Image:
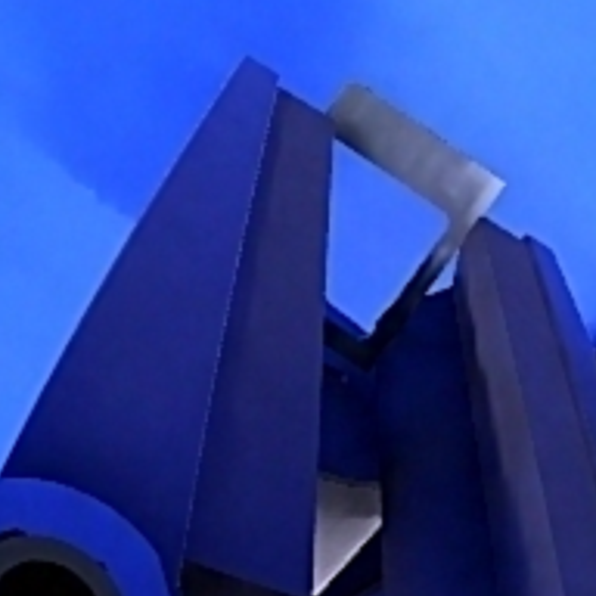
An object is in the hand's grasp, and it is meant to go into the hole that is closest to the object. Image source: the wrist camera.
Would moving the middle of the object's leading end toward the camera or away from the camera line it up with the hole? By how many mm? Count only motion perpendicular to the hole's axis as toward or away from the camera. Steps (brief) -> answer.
Leading end at [325, 343], hole at [297, 355]
Gap along the axis ≈ 2.3 mm
Pushed straight in, it lands at [315, 356]
Its miss has a component of 9.1 px away from the camera
Scale that way ≈ 3.47 px/mm
Offset = 9.1 / 3.47 = 2.6 mm
=> 2.6 mm toward

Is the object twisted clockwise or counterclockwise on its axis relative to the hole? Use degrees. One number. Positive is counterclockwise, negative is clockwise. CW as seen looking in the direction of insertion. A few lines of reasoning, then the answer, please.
Across its leading end, its midline runs from [282, 314] to [368, 371]
Matched to the hole, that would run from [280, 320] to [367, 364]
So it's rolled about 18° clockwise
=> -18

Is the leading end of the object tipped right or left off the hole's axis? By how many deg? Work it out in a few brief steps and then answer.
Leading end at [325, 343]
20 mm back along its center line: [416, 213]
If it were straight, that would be at [415, 214]
The difference has a component of 0.1 px right
At about 8.5 px/mm, that's 0.1 / 8.5 = 0.0 mm
Its tail end leans asin(0.0 / 20) = 0° that way
=> 0 degrees

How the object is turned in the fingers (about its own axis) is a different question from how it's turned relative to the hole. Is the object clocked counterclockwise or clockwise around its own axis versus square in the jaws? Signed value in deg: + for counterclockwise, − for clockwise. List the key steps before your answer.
Across its leading end, its midline runs from [282, 314] to [368, 371]
Square in the fingers, that would run from [280, 320] to [367, 364]
So it's rolled about 19° clockwise
=> -19

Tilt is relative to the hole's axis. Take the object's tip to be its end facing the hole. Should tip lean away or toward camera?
away

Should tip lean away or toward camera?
away
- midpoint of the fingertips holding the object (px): [356, 238]
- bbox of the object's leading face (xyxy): [281, 313, 368, 373]
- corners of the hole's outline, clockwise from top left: [246, 326], [345, 373], [347, 383], [246, 336]
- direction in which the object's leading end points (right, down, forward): [-0.56, 0.80, 0.24]
